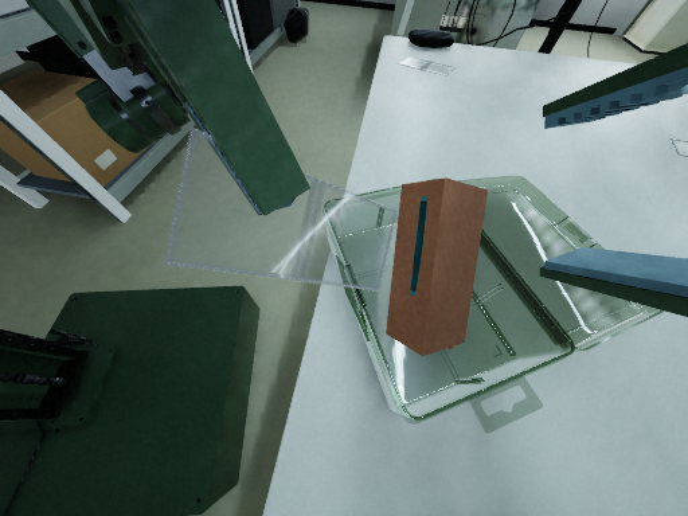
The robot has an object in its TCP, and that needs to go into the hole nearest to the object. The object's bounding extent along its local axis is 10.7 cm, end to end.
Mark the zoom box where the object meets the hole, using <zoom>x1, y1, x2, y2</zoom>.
<zoom>60, 0, 480, 420</zoom>
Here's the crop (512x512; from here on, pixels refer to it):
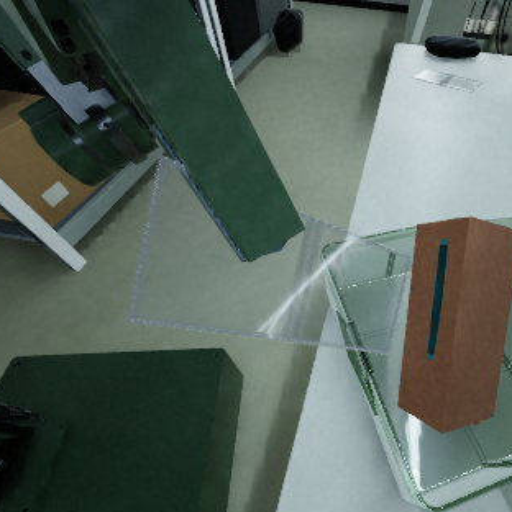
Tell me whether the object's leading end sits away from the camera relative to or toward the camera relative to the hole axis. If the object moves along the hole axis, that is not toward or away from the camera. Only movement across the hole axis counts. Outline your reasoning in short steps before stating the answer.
Leading end at (399,305), hole at (437,301)
Gap along the axis ≈ 11.6 mm
Pushed straight in, it lands at (415,306)
Its miss has a component of 21.4 px away from the camera
Scale that way ≈ 1.54 px/mm
Offset = 21.4 / 1.54 = 13.9 mm
Answer: away
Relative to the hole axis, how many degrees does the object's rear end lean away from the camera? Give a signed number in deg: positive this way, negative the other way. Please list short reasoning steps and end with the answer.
If it were straight, the object would be seen about 47° from end-on
It's seen about 46° from end-on
Its rear end leans 47 - 46 = 1° toward the camera, so its leading end points away from the camera
Answer: -1
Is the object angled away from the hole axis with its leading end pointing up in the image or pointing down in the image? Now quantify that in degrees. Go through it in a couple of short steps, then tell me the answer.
Leading end at (399,305)
50 mm back along its center line: (312,282)
If it were straight, that would be at (309,304)
The difference has a component of 21.5 px up in the image
At about 2.46 px/mm, that's 21.5 / 2.46 = 8.7 mm
Its rear end leans asin(8.7 / 50) = 10° that way, so its leading end points down in the image
Answer: down, 10 deg
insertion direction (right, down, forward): [0.84, 0.00, 0.54]
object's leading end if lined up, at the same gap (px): (420,300)
